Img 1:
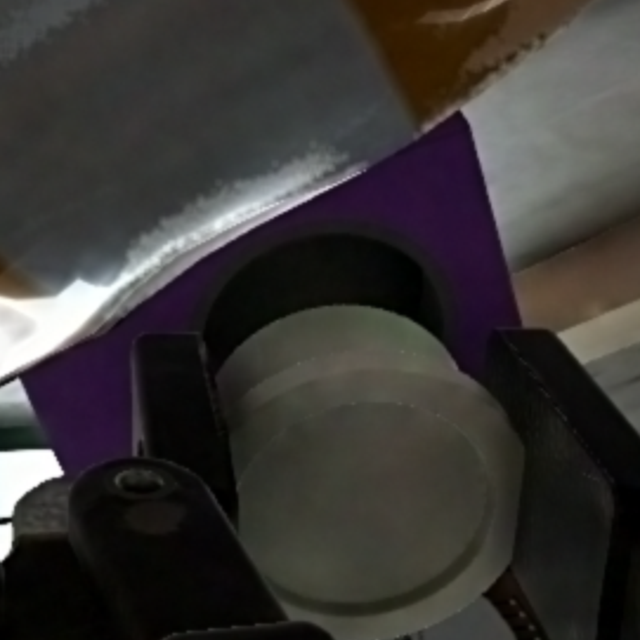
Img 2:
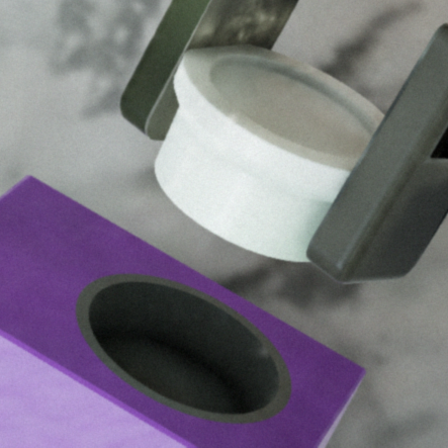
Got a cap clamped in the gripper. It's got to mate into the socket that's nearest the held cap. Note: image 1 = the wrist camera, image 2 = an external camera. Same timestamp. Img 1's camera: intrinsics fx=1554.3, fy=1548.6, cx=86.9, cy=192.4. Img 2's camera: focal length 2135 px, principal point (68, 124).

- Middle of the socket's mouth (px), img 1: (323, 338)
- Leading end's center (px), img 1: (333, 417)
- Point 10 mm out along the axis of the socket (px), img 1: (339, 384)
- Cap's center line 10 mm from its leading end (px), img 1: (350, 472)
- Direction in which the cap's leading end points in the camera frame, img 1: [-0.03, -0.44, 0.90]
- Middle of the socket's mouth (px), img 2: (184, 345)
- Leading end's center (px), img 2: (246, 203)
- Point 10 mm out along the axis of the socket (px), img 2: (211, 291)
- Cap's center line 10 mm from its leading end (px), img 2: (275, 145)
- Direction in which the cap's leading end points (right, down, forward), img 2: [-0.37, 0.84, 0.41]
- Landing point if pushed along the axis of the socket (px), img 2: (186, 325)
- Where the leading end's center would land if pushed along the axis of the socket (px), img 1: (297, 309)

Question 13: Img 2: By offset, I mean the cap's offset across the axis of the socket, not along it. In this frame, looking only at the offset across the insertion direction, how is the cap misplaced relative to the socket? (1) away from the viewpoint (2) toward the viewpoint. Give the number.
1

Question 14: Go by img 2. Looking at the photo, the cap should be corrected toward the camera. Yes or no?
Yes

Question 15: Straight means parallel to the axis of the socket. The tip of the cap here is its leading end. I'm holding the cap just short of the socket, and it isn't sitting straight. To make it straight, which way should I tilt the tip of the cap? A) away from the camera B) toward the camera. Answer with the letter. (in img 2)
A

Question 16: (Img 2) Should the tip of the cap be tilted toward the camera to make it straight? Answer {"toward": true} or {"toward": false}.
{"toward": false}
